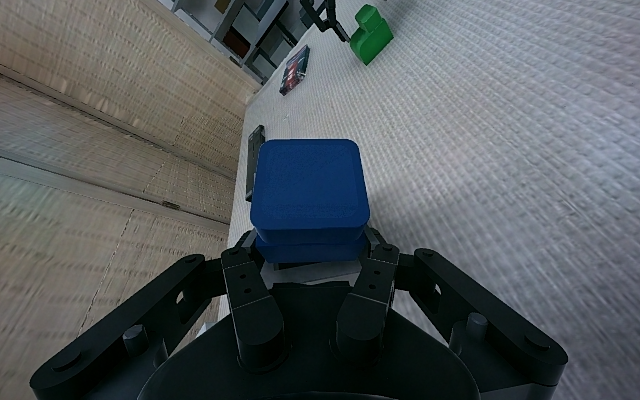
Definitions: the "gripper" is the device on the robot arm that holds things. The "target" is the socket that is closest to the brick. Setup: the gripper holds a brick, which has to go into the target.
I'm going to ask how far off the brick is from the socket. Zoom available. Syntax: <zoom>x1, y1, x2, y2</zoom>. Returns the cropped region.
<zoom>230, 120, 420, 310</zoom>
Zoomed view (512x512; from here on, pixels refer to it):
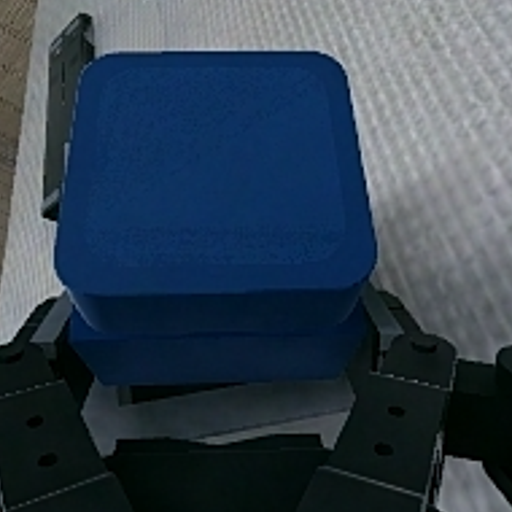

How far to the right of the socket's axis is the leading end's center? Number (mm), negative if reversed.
0.4

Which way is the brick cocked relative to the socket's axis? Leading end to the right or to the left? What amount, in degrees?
0°

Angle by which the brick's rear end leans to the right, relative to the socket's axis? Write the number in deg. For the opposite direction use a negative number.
0

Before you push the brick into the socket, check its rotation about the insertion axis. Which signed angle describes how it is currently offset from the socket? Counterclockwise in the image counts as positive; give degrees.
-9°

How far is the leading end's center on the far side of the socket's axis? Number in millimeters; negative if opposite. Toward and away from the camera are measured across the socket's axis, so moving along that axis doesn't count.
-0.9

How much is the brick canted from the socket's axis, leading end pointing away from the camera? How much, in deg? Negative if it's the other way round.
10

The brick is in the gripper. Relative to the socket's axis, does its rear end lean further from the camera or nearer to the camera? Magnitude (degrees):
10° nearer
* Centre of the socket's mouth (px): (218, 286)
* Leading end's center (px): (219, 274)
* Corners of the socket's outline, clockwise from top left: (107, 221), (293, 196), (351, 365), (118, 406)
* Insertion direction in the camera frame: [-0.02, 0.65, 0.76]
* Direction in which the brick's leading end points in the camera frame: [-0.02, 0.51, 0.86]
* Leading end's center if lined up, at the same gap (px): (218, 272)
